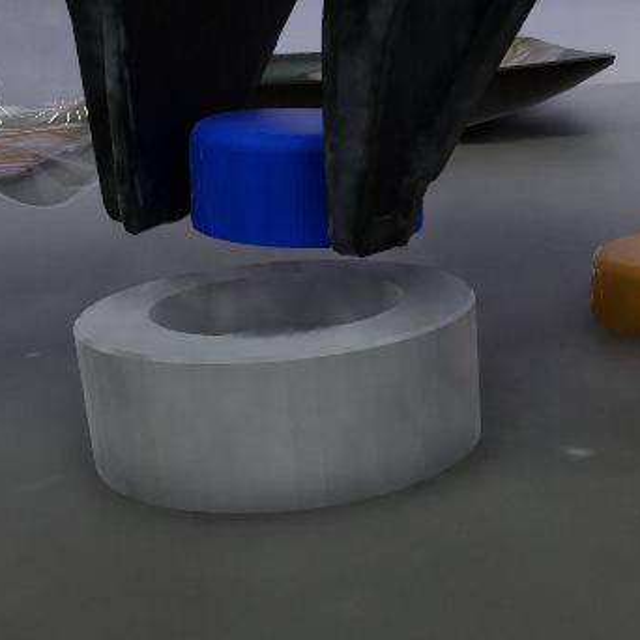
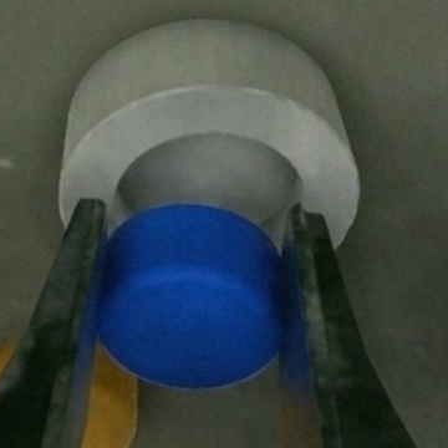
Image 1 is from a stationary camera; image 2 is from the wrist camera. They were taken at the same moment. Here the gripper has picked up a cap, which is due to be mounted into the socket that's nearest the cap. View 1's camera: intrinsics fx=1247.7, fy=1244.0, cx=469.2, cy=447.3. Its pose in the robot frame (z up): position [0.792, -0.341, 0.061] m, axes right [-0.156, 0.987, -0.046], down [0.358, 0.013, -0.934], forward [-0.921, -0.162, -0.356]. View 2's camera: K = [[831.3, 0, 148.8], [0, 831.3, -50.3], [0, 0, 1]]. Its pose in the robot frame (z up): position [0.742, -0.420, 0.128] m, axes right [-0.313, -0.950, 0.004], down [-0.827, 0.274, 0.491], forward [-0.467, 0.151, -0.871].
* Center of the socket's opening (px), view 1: x=277, y=301
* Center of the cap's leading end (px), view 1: x=308, y=222
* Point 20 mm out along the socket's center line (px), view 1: x=262, y=154
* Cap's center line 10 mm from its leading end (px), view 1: x=307, y=147
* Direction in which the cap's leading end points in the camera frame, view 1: [-0.03, 0.93, 0.37]
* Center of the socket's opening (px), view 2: x=209, y=205
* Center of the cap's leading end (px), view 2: x=191, y=267
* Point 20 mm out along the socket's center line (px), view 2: x=217, y=300
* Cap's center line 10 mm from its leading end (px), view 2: x=189, y=319
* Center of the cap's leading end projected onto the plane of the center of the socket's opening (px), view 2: x=188, y=221
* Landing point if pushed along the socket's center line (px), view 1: x=315, y=296
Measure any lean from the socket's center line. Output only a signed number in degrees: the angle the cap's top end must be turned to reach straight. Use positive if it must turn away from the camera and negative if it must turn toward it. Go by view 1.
2
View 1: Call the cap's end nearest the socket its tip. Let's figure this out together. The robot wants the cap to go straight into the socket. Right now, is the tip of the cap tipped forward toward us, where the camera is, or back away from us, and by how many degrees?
Back away from us, 2 degrees.
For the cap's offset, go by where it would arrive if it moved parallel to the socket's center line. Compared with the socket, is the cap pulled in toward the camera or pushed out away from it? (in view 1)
Pushed out
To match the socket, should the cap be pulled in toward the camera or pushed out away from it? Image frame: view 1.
Pulled in
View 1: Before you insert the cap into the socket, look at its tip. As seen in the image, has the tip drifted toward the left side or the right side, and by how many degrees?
The left side, 4 degrees
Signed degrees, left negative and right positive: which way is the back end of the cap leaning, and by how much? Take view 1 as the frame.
+4°
